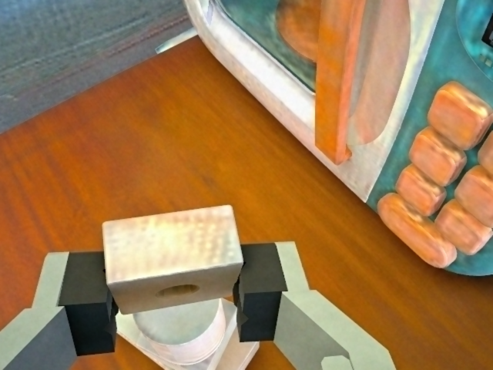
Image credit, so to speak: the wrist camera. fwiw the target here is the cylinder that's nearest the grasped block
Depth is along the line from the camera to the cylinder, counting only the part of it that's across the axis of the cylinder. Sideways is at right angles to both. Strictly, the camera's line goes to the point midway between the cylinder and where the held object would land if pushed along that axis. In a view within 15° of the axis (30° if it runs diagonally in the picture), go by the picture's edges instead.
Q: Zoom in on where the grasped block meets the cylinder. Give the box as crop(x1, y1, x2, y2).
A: crop(70, 140, 300, 370)
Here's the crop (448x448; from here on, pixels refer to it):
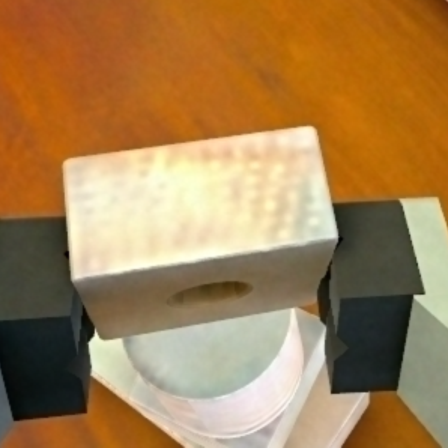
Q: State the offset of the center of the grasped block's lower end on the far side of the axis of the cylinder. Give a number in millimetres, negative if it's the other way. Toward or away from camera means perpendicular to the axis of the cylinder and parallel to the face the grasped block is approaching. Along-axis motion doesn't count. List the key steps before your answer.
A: Leading end at (203, 272), cylinder at (206, 311)
Gap along the axis ≈ 28.2 mm
Pushed straight on, it lands at (229, 332)
Its miss has a component of 29.3 px closer to the camera
Scale that way ≈ 5.75 px/mm
Offset = 29.3 / 5.75 = 5.1 mm
=> -5.1
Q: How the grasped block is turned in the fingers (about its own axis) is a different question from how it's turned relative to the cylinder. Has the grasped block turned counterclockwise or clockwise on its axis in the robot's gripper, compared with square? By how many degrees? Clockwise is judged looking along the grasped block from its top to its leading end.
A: counterclockwise, 6°
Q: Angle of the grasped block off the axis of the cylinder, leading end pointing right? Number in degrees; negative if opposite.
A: -6
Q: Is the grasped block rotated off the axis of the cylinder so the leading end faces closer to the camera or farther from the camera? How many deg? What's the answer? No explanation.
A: farther, 7°
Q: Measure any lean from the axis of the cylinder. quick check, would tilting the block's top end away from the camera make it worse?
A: no
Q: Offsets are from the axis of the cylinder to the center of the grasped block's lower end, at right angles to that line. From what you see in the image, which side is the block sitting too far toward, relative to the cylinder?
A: The right
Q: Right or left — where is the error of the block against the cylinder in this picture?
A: Right
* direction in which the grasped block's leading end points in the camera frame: [-0.12, 0.46, 0.88]
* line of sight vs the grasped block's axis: 16°
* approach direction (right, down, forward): [0.02, 0.52, 0.85]
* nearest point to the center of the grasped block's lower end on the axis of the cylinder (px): (176, 248)
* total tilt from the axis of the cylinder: 9°
